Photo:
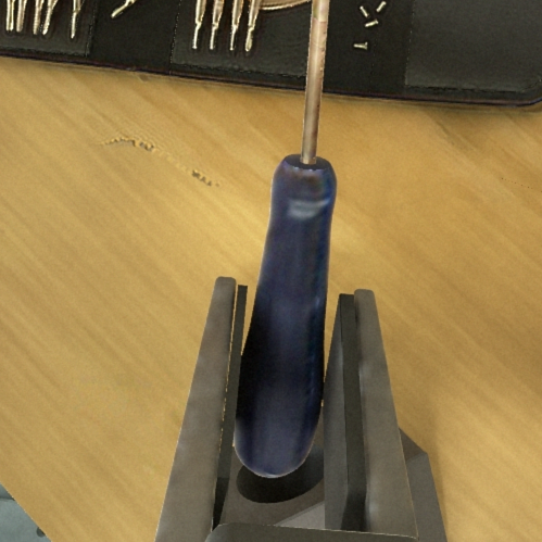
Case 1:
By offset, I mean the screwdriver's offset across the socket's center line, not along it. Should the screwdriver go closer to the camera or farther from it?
Farther
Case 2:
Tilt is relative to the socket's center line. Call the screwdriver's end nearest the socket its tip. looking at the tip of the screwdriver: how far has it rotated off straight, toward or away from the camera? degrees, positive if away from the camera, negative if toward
+6°
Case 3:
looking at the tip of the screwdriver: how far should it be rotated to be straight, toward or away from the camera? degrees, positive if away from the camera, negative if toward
-6°
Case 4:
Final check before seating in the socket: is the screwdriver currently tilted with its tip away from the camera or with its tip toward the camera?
It is tilted with its tip 6° away from the camera.
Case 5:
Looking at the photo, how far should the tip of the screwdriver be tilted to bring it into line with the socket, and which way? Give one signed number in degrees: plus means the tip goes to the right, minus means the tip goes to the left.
18°
